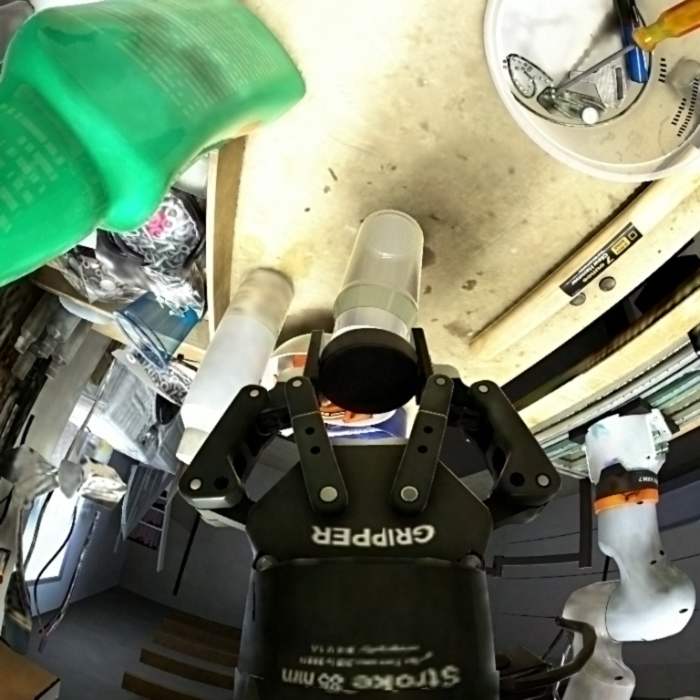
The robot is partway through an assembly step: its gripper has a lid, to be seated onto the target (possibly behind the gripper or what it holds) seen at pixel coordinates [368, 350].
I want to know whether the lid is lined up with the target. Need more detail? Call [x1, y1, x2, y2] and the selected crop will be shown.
[280, 280, 450, 450]
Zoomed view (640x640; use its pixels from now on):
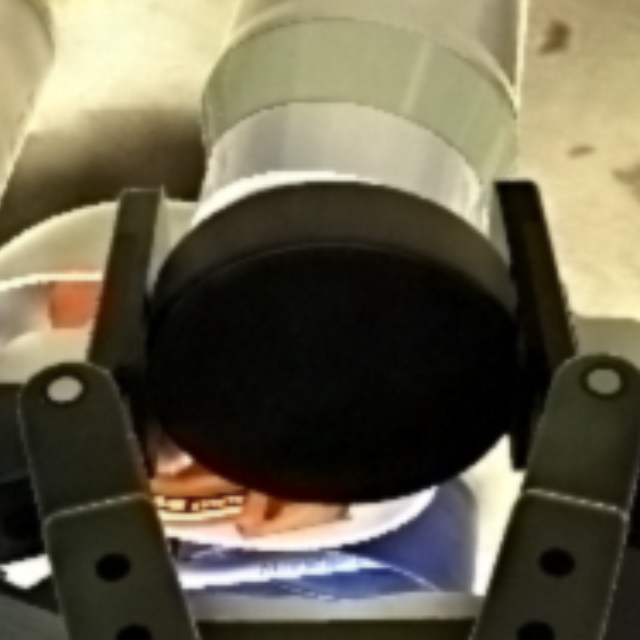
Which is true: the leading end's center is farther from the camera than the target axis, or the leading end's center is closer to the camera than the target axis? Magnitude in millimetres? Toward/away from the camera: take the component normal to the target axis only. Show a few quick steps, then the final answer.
Leading end at (335, 326), target at (331, 265)
Gap along the axis ≈ 9.5 mm
Pushed straight on, it lands at (347, 269)
Its miss has a component of 0.9 px farther from the camera
Scale that way ≈ 4.18 px/mm
Offset = 0.9 / 4.18 = 0.2 mm
Final answer: 0.2 mm farther
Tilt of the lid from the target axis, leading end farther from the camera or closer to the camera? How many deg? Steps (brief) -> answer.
If it were straight, the lid would be seen about 57° from end-on
It's seen about 44° from end-on
Its tail end leans 57 - 44 = 13° closer to the camera, so its leading end points farther from the camera
Final answer: 13° farther
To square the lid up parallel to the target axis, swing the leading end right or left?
Right
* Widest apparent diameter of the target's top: 291 px
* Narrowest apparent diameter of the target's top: 170 px
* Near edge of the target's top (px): (349, 173)
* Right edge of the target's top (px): (475, 295)
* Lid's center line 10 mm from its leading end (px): (334, 380)
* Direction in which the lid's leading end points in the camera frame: [0.06, -0.66, 0.75]
